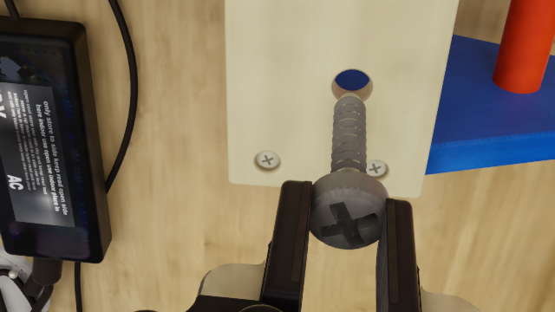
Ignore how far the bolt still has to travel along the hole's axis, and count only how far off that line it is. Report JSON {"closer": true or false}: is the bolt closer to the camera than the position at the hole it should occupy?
{"closer": true}

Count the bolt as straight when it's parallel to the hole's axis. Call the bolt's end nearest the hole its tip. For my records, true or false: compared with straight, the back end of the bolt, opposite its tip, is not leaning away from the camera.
False

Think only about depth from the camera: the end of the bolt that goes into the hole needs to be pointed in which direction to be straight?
Away from the camera
